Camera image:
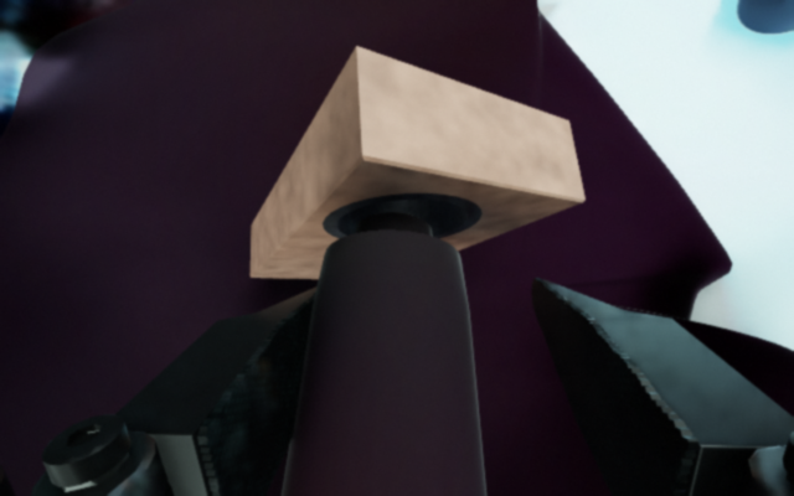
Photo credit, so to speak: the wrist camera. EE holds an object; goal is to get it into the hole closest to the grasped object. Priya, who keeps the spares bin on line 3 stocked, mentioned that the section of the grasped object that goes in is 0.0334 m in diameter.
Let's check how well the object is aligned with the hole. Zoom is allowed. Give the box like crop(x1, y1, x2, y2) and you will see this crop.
crop(130, 46, 580, 496)
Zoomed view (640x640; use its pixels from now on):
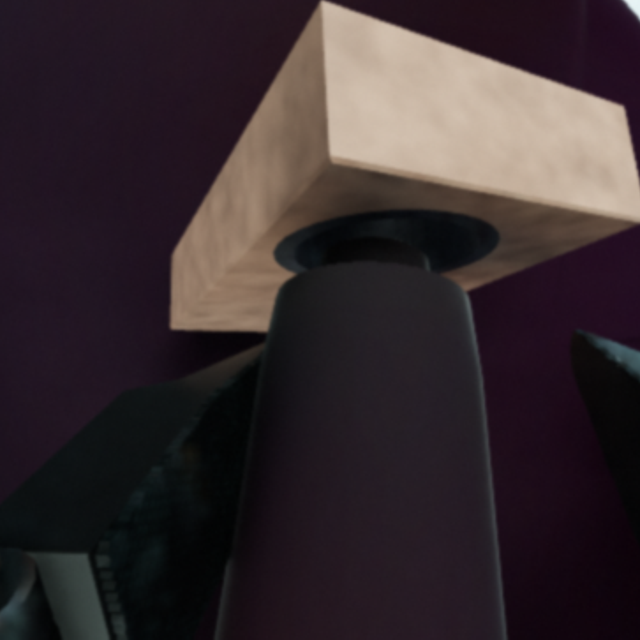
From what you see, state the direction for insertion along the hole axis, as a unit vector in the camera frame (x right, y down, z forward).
[-0.07, -0.97, 0.25]
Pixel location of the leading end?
(374, 260)
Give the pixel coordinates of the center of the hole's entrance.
(386, 253)
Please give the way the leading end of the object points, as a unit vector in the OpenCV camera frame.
[0.02, -0.90, 0.43]
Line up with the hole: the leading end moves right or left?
Right
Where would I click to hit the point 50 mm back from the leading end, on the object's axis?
(365, 587)
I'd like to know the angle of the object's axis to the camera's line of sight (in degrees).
62 degrees
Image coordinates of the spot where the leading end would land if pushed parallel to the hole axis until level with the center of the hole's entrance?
(373, 243)
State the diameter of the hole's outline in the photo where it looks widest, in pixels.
187 px
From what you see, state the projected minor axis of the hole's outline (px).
58 px
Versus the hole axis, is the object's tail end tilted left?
Yes
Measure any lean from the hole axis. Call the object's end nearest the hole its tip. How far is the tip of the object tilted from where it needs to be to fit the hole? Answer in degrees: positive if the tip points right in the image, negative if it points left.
+5°
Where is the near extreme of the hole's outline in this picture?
(385, 219)
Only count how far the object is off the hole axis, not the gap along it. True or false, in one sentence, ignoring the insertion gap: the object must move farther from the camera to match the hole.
True, it must move farther from the camera.
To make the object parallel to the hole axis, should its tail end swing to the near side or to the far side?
Far side
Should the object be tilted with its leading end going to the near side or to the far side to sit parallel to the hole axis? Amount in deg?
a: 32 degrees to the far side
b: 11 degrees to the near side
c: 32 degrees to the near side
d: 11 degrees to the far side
b
